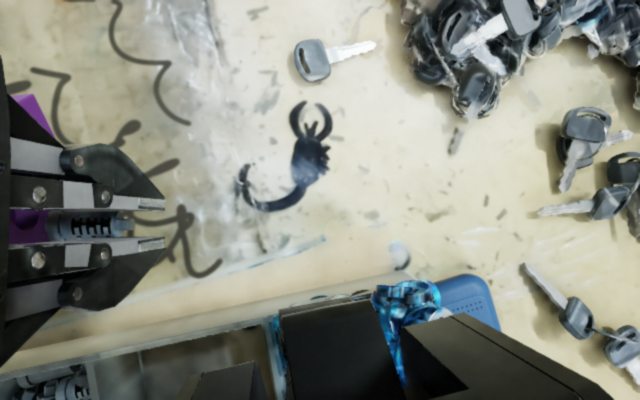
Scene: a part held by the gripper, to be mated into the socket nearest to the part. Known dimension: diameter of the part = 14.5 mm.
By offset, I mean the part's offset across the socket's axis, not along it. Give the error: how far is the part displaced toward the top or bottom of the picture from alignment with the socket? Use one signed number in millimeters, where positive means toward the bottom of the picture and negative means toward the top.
+7.7 mm
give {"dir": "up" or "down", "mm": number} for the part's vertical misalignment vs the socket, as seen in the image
{"dir": "down", "mm": 7.7}
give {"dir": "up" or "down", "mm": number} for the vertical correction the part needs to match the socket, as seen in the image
{"dir": "up", "mm": 7.7}
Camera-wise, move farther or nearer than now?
Farther
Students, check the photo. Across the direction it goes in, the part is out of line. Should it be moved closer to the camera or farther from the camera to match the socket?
Farther
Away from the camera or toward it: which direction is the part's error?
Toward the camera.
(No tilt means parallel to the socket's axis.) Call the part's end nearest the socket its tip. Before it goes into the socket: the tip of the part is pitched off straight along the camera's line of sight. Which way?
Toward the lens
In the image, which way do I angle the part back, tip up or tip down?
Tip down
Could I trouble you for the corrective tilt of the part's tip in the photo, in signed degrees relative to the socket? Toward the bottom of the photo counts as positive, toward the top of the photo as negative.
+7°
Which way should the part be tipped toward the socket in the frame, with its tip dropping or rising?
dropping
